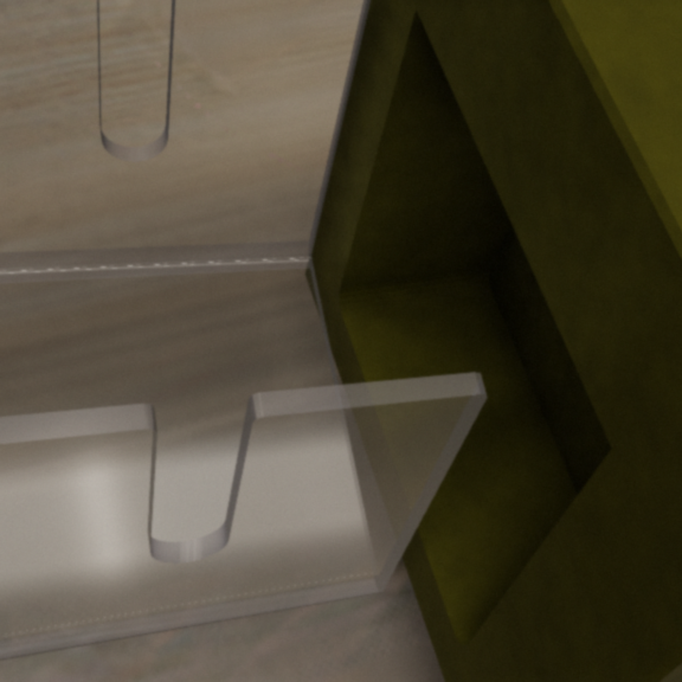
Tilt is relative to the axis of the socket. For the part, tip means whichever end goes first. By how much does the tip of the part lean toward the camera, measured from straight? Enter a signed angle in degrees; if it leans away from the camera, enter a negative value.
3°
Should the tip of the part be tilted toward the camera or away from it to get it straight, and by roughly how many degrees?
Away from the camera, 3°
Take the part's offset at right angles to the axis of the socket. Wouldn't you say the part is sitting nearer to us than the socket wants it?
No
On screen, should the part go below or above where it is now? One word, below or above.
below
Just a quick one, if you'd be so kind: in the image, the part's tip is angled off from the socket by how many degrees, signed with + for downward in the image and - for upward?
+5°
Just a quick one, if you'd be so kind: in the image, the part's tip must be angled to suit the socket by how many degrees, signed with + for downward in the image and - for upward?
-5°
